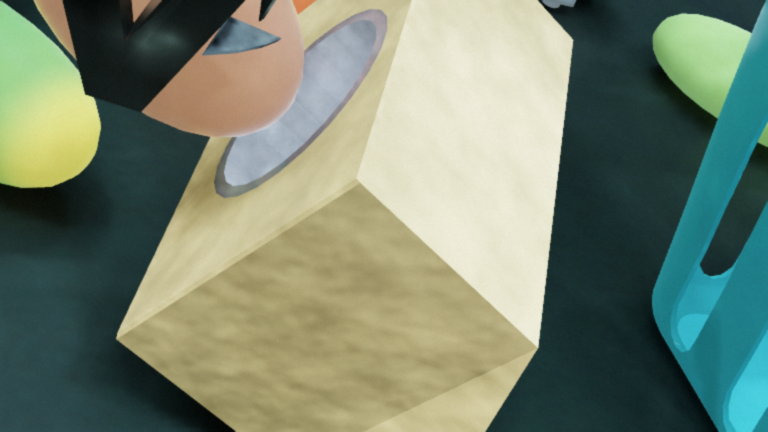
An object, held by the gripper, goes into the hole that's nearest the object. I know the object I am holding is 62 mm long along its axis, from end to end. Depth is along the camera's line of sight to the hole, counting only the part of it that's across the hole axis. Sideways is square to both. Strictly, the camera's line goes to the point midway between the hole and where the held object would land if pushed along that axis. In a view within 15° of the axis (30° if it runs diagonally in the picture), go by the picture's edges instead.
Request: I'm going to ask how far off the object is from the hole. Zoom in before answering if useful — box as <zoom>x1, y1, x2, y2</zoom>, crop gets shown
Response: <zoom>100, 0, 440, 340</zoom>
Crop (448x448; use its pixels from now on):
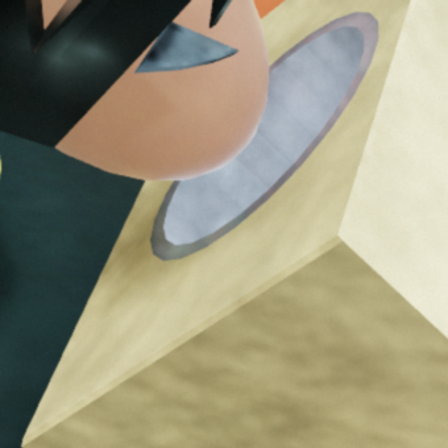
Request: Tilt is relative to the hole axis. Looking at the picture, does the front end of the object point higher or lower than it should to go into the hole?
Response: lower
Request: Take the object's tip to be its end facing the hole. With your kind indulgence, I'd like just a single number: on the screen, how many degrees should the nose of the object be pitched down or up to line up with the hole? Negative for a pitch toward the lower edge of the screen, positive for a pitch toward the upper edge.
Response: +3°
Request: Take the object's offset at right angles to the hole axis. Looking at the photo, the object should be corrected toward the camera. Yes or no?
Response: No
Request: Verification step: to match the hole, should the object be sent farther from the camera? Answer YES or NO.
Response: YES
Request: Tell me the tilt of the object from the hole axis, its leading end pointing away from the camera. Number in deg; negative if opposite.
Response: +1
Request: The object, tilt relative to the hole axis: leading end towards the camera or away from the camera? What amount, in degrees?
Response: away, 1 deg
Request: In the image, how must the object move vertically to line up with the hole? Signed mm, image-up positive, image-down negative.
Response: +4.3 mm
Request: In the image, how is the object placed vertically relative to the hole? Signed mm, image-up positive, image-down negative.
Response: -4.3 mm
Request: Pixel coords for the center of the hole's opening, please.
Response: (261, 133)
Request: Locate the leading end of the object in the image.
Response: (237, 150)
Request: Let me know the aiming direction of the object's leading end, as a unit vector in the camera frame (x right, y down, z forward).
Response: [0.63, 0.66, 0.40]
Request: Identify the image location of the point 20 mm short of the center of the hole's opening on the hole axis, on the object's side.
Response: (163, 40)
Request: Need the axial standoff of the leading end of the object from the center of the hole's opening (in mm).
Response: 2.8 mm
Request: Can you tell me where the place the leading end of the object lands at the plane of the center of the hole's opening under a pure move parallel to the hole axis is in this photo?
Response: (251, 163)
